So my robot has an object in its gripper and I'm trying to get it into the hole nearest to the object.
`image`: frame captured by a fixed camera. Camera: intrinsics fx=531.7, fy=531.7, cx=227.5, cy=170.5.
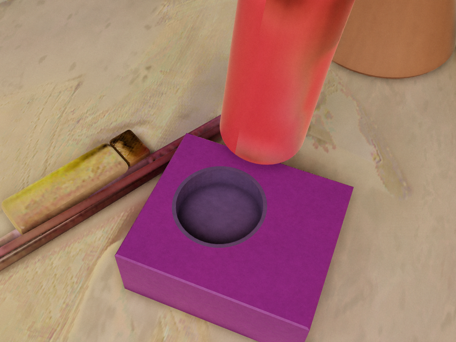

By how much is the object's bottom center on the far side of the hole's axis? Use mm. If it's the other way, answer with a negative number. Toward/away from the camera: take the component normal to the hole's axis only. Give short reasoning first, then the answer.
Bottom at [262, 130], hole at [219, 204]
Gap along the axis ≈ 23.5 mm
Pushed straight in, it lands at [258, 163]
Its miss has a component of 43.7 px further from the camera
Scale that way ≈ 1.82 px/mm
Offset = 43.7 / 1.82 = 24.0 mm
Final answer: 24.0
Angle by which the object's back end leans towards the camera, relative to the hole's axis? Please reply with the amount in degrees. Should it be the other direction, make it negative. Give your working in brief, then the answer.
If it were straight, the object would be seen about 41° from end-on
It's seen about 40° from end-on
Its back end leans 41 - 40 = 1° nearer to the camera, so its bottom points further from the camera
Final answer: 1
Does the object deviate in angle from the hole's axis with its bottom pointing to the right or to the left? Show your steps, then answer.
Bottom at [262, 130]
50 mm back along its center line: [285, 41]
If it were straight, that would be at [273, 37]
The difference has a component of 12.1 px to the right
At about 2.86 px/mm, that's 12.1 / 2.86 = 4.2 mm
Its back end leans asin(4.2 / 50) = 5° that way, so its bottom points to the left
Final answer: left
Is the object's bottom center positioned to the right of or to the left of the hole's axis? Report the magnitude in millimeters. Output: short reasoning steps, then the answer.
Bottom at [262, 130], hole at [219, 204]
Gap along the axis ≈ 23.5 mm
Pushed straight in, it lands at [258, 163]
Its miss has a component of 35.0 px to the right
Scale that way ≈ 2.23 px/mm
Offset = 35.0 / 2.23 = 15.7 mm
Final answer: 15.7 mm right
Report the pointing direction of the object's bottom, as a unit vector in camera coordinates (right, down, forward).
[-0.11, 0.56, 0.82]
